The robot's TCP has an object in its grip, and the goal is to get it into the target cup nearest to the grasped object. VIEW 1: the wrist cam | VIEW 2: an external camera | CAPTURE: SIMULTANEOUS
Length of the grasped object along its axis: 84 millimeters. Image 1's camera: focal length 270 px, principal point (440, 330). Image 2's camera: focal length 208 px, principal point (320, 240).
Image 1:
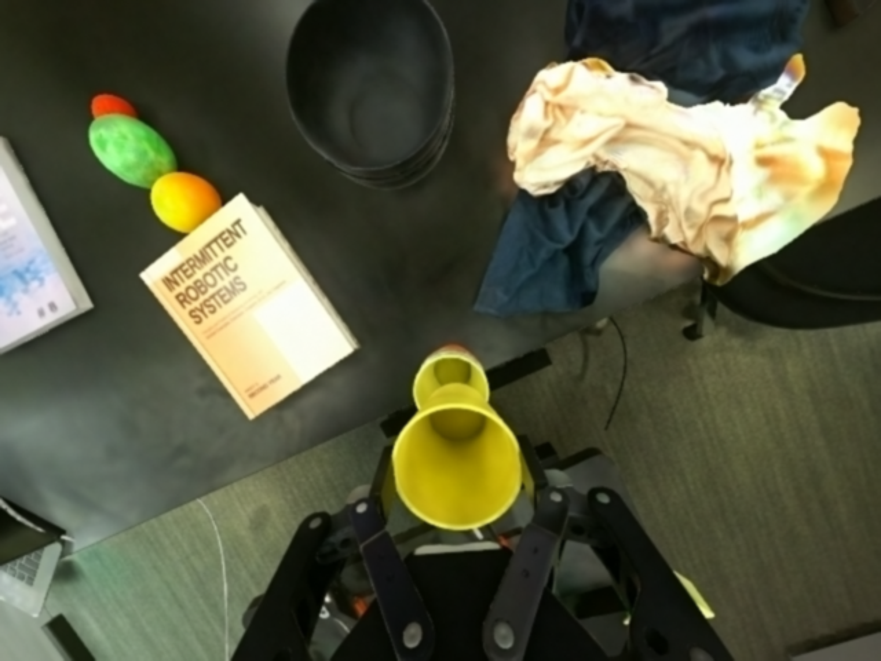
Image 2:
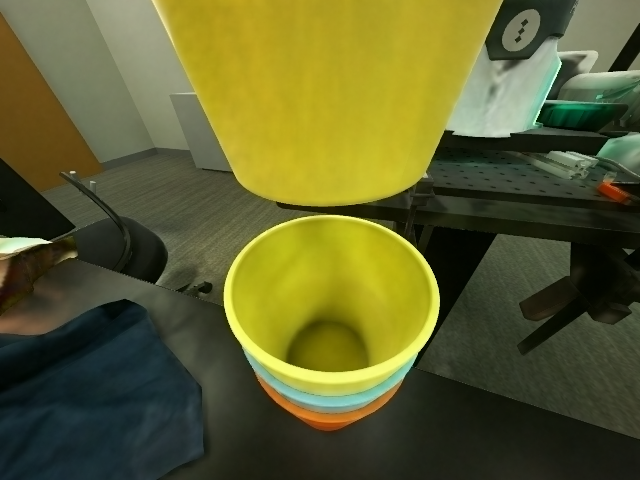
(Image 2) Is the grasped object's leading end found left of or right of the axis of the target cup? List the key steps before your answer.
Leading end at (328, 163), target cup at (329, 266)
Gap along the axis ≈ 37.1 mm
Pushed straight in, it lands at (327, 252)
Its miss has a component of 1.9 px left
Scale that way ≈ 2.45 px/mm
Offset = 1.9 / 2.45 = 0.8 mm
Answer: Left

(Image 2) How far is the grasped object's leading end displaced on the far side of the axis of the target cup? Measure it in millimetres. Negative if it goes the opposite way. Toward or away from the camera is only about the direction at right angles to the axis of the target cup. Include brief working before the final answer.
Image 2: leading end at (328, 163), target cup at (329, 266)
Image 1: leading end at (456, 412), target cup at (450, 392)
Let g be the gap along the axis, d the offset away from image 2's camera, and s the offset to the right in image 2
s ≈ -0.8 mm
In image 2 it looks 32.0 mm out along the axis: 0.7 g + 0.71 d = 32.0
In image 1 it looks 6.4 mm across the axis (right is positive): 0.71 d - 0.71 s = 6.4
Solving: g = 37.4 mm, d = 8.2 mm
Answer: 8.2

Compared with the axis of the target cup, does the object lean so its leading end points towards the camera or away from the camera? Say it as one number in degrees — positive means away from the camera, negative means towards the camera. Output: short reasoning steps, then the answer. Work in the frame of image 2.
Leading end at (328, 163)
30 mm back along its center line: (326, 28)
If it were straight, that would be at (330, 28)
The difference has a component of 0.6 px towards the camera
At about 0.83 px/mm, that's 0.6 / 0.83 = 0.7 mm
Its back end leans asin(0.7 / 30) = 1° that way, so its leading end points away from the camera
Answer: 1
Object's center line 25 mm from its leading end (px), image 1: (456, 425)
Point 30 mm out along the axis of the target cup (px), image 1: (450, 403)
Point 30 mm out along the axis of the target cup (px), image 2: (330, 196)
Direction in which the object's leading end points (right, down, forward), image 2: [0.04, 0.77, 0.63]
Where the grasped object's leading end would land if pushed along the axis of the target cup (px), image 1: (456, 397)

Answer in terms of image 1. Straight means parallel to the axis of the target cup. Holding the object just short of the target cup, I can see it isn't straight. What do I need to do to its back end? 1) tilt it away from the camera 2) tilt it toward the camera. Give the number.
1
